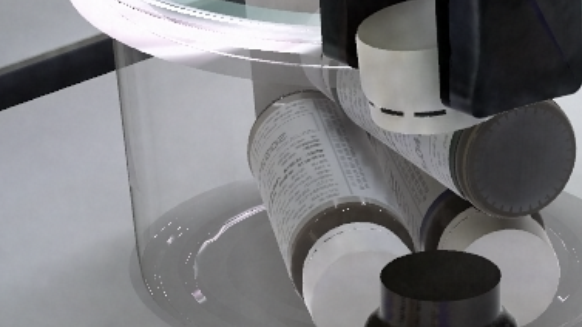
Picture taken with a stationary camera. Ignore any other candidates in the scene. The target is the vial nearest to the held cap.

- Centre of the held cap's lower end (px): (440, 106)
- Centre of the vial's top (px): (440, 275)
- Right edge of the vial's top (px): (501, 274)
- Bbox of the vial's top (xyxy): [379, 249, 501, 300]
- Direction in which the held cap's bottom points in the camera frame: [0.13, 0.91, 0.39]
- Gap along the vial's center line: 28 mm
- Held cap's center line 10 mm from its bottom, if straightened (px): (440, 42)
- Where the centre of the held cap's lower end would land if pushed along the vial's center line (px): (440, 276)
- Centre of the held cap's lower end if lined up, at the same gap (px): (440, 105)

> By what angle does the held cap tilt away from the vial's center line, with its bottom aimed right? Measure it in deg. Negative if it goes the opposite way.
8

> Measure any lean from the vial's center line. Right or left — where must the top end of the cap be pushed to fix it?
It must be pushed to the right.

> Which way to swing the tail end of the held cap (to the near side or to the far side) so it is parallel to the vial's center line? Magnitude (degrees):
0°
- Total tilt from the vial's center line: 8°
